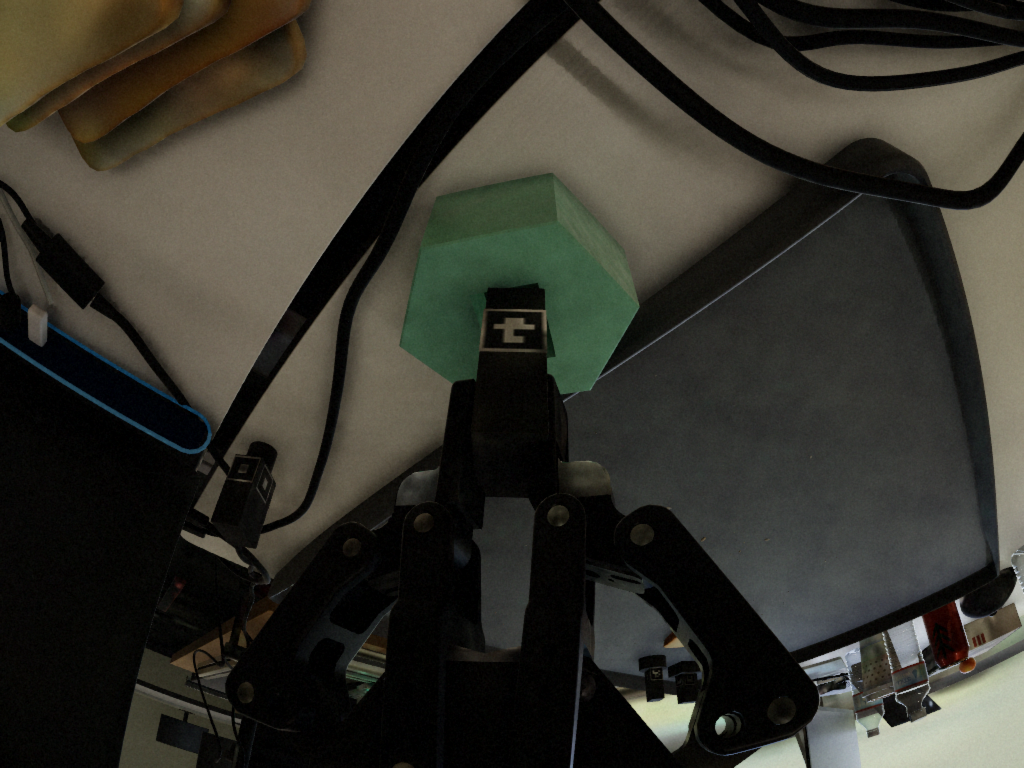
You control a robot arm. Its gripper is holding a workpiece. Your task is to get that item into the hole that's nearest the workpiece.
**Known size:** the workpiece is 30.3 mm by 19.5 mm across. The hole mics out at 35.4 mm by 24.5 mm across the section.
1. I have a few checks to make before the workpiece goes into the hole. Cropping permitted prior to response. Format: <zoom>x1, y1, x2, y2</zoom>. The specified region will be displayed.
<zoom>360, 140, 730, 510</zoom>
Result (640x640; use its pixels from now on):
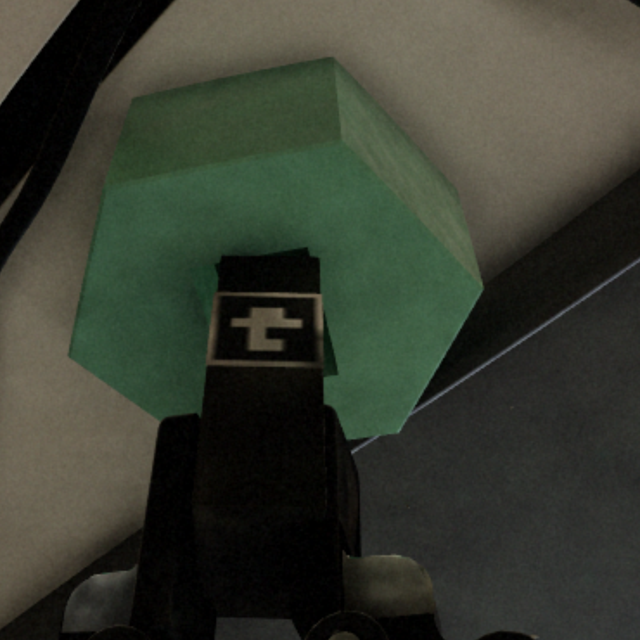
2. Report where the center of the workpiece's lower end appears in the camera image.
[269, 294]
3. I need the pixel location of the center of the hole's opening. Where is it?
[267, 323]
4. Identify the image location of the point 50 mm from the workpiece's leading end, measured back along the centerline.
[261, 482]
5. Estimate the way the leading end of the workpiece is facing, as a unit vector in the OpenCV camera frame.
[0.03, -0.72, 0.69]
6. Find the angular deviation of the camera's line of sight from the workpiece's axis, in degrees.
38°
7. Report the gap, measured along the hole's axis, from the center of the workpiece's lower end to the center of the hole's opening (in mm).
0.5 mm
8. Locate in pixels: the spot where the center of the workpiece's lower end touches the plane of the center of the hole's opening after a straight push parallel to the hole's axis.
[269, 292]
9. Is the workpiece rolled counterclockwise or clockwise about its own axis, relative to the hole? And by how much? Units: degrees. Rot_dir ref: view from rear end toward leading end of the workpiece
Clockwise, 14°
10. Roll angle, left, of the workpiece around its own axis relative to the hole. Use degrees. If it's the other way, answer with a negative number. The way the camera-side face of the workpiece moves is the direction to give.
-14
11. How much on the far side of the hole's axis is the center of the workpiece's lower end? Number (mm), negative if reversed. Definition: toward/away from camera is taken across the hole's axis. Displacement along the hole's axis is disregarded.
-8.3
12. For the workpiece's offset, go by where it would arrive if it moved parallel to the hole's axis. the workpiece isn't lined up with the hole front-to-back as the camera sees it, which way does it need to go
back, away from the camera
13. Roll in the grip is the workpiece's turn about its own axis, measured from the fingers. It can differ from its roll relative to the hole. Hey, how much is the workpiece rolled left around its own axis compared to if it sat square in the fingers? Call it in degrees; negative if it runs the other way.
-14
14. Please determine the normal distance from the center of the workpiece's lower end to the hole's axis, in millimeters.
8.3 mm
